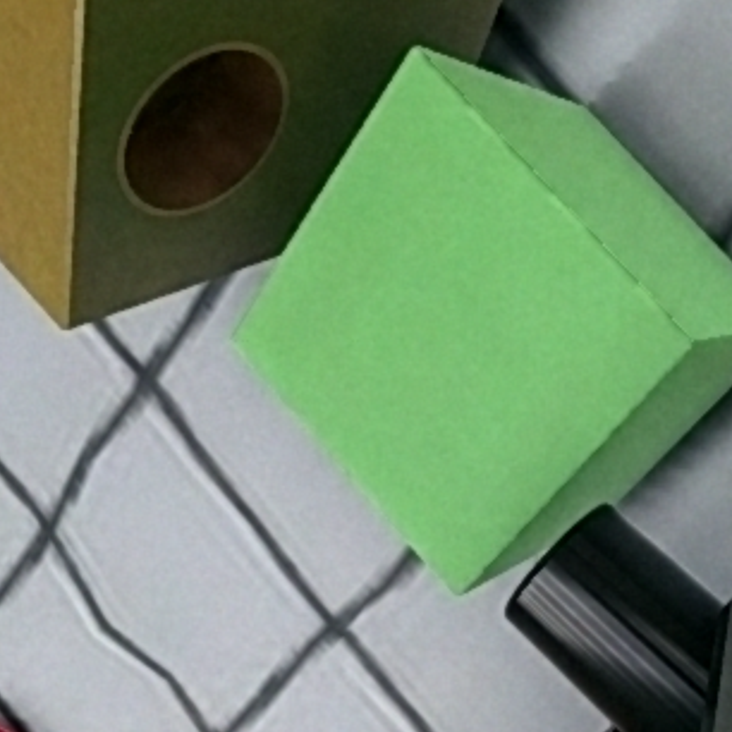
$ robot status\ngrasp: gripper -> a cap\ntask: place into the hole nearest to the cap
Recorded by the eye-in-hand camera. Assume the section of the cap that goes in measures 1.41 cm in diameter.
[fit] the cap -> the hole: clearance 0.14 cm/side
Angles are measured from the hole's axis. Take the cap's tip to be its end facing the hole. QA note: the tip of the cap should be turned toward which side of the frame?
Right
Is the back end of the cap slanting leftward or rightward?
It slants rightward.
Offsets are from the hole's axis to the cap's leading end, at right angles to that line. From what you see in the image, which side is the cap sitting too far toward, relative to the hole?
The left
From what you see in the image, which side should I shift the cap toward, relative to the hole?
The right
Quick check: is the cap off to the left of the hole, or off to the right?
It's off to the left.
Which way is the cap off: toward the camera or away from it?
Away from the camera, 1 mm.
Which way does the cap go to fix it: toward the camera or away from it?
Toward the camera, 1 mm.
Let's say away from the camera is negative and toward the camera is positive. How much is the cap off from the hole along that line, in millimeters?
-1 mm
